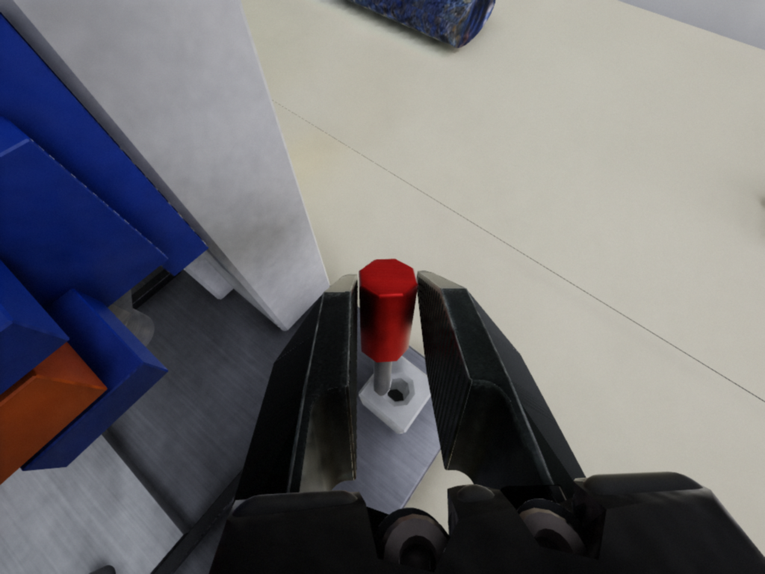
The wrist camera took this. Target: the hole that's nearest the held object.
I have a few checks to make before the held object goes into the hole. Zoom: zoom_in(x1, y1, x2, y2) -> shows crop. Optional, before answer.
zoom_in(320, 330, 420, 430)
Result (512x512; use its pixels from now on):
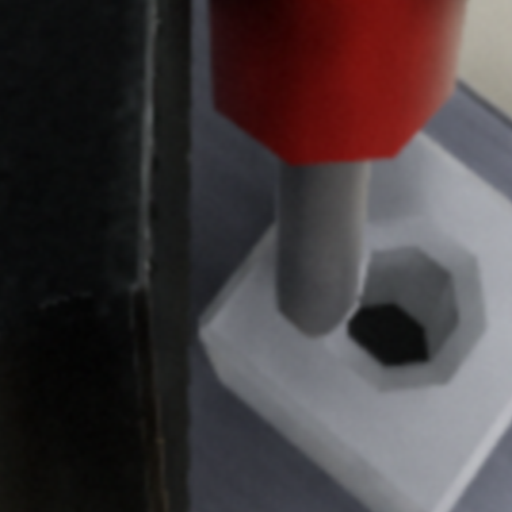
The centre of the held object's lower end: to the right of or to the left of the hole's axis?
Left
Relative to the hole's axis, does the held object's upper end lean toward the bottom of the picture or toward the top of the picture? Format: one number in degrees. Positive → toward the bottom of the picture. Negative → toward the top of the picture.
-20.7
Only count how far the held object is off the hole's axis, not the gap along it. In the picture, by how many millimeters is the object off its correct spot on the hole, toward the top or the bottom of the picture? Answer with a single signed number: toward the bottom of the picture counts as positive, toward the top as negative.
+2 mm
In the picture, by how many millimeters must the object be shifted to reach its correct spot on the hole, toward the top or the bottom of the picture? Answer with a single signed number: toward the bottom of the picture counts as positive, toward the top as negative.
-2 mm
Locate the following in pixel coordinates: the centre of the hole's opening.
[401, 301]
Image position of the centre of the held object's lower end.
[313, 324]
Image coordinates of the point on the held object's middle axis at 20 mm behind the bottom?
[322, 181]
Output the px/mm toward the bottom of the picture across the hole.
13.1
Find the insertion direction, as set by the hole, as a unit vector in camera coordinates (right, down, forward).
[-0.01, 0.43, 0.90]
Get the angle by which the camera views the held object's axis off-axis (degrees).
27.7
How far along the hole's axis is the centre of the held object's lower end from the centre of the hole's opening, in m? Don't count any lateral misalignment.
Hard to tell from nearly end-on: roughly 0.000 to 0.014 m. A look from the side would help.
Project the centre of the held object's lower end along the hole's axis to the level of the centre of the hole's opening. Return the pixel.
[313, 329]
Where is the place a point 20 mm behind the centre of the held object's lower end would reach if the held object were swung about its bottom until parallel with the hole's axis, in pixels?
[316, 285]
